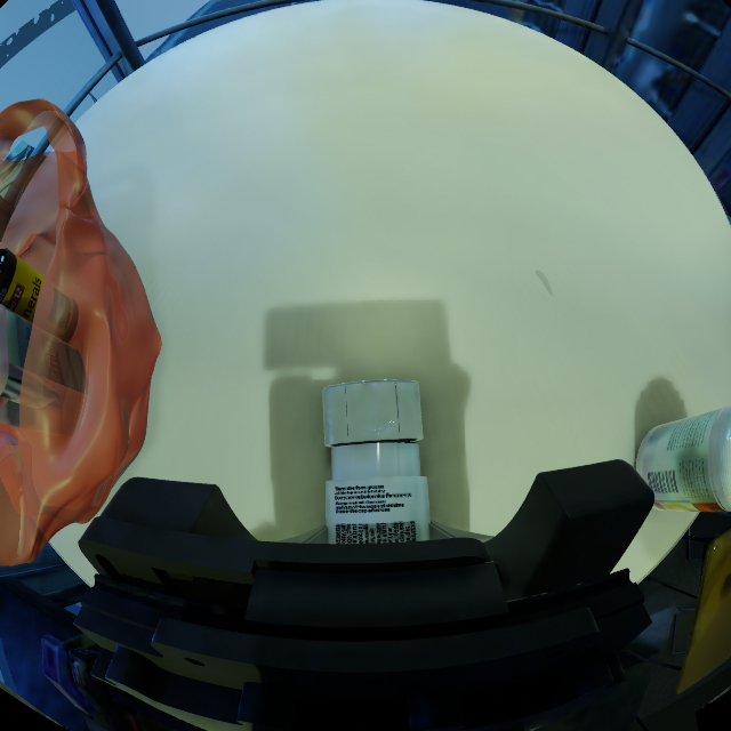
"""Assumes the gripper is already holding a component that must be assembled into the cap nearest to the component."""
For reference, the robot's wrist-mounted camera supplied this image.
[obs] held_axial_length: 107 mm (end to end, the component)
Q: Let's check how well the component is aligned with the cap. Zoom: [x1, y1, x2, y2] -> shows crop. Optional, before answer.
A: [310, 400, 460, 550]
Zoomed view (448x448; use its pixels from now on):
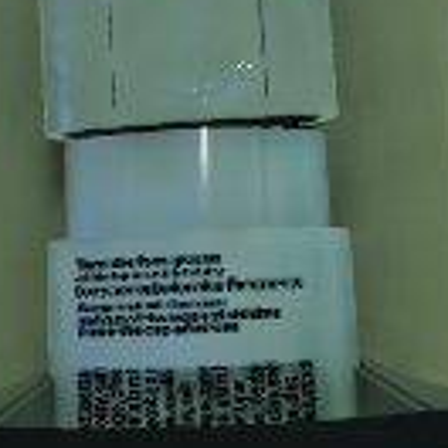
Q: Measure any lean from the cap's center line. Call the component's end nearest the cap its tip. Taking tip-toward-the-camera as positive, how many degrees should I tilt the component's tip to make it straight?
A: 8.5 degrees
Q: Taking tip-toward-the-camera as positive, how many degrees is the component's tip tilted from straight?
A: -8.5 degrees
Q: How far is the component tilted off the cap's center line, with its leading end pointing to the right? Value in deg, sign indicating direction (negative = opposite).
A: 1.5
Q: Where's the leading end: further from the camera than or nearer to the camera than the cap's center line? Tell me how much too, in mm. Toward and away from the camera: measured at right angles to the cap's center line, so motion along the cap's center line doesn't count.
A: Unclear from this view: probably between 12.0 mm nearer and 16.0 mm further. I'd look again from closer, or from another side.
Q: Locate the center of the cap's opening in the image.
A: (192, 128)
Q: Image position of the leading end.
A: (195, 146)
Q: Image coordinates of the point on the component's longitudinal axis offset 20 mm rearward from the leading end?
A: (200, 273)
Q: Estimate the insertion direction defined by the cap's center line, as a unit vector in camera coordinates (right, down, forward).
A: [-0.07, -0.95, 0.29]
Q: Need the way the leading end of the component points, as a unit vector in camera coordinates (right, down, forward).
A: [-0.03, -0.90, 0.43]
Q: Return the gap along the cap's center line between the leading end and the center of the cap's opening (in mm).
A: 2.9 mm
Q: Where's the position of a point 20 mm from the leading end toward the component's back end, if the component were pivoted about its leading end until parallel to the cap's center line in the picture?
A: (204, 273)
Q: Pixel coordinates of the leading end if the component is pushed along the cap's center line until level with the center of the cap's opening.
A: (194, 128)
